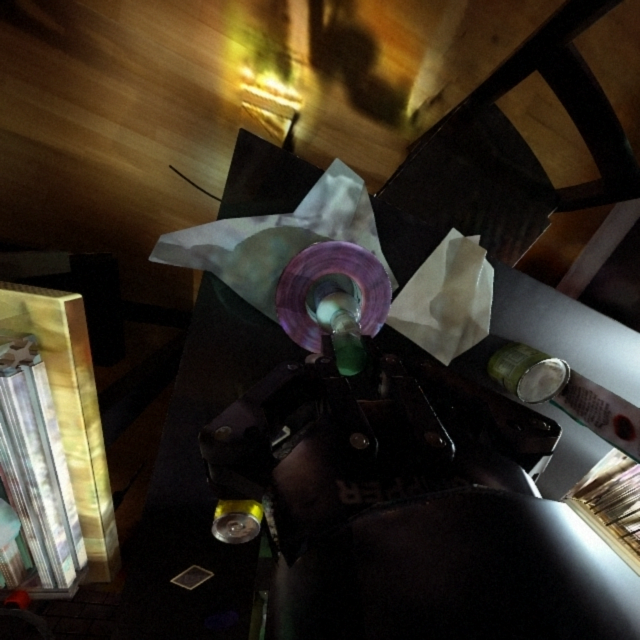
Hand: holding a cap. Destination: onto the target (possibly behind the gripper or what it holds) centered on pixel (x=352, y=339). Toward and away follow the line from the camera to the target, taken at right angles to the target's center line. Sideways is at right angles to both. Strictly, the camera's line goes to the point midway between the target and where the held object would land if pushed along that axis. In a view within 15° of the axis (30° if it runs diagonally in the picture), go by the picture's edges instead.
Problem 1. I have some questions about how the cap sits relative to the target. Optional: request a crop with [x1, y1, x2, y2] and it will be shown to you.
[280, 270, 380, 370]
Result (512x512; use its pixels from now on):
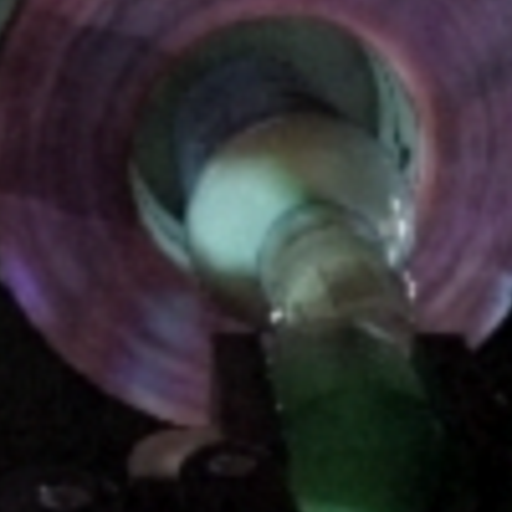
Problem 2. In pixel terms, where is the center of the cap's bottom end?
(330, 390)
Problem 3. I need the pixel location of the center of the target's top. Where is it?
(370, 353)
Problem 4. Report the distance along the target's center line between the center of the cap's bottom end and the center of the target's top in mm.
8 mm
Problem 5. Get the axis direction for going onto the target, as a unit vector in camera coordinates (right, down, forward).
[-0.08, -0.33, 0.94]
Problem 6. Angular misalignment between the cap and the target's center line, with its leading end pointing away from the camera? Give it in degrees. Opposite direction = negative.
0
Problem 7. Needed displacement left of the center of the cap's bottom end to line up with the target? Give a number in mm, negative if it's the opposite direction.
-8
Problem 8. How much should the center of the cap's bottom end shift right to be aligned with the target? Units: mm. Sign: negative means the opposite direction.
8
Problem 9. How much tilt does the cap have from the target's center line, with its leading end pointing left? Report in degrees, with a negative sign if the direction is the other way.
-2
